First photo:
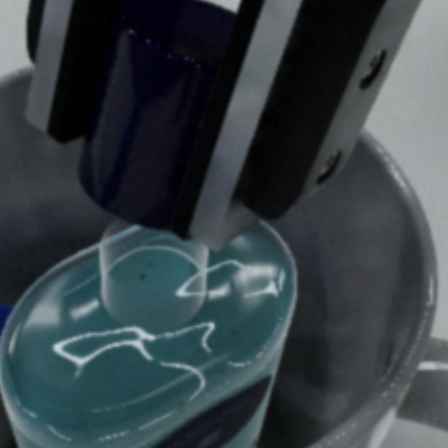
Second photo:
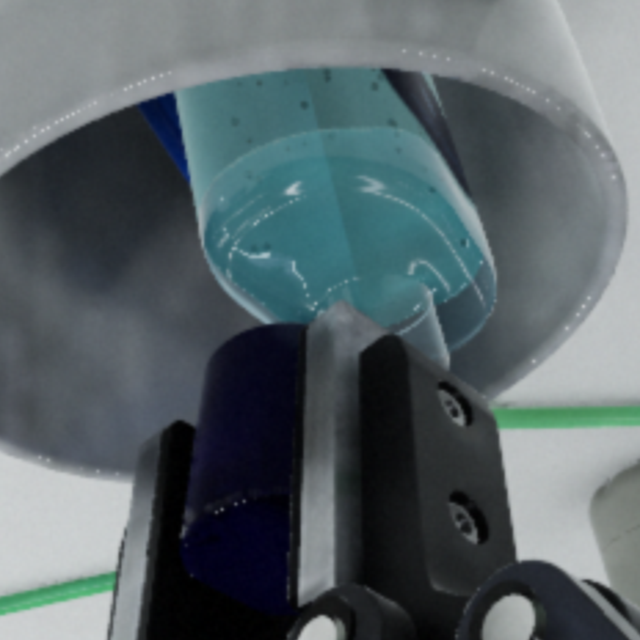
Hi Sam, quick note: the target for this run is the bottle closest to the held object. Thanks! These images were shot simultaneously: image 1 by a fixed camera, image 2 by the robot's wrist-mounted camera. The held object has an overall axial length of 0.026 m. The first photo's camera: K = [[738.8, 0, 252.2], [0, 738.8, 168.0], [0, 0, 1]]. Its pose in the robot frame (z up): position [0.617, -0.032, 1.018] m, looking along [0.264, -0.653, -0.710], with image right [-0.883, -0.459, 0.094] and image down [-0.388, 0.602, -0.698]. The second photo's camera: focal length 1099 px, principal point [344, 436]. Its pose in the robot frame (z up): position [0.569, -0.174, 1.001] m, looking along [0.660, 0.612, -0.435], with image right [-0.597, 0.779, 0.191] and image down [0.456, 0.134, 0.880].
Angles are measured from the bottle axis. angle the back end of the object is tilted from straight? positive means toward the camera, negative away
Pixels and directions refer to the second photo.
+17°

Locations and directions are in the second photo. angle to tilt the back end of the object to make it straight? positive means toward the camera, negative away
-17°

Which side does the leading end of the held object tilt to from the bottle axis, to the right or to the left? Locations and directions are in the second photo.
Right

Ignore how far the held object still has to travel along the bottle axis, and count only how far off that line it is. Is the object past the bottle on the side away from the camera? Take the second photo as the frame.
No

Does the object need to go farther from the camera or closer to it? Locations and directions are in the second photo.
Farther from the camera, by 2.1 mm.
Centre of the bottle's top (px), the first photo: [152, 286]
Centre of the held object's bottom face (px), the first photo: [151, 184]
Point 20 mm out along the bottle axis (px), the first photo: [151, 196]
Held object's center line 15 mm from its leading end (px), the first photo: [178, 99]
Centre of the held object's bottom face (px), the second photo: [293, 387]
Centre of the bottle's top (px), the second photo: [372, 312]
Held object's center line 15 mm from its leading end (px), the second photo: [289, 480]
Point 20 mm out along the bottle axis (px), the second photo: [405, 448]
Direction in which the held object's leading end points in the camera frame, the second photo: [0.00, -0.75, 0.67]
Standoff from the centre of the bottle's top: 9.5 mm
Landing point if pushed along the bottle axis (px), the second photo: [280, 323]
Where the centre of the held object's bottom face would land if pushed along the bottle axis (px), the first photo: [151, 224]
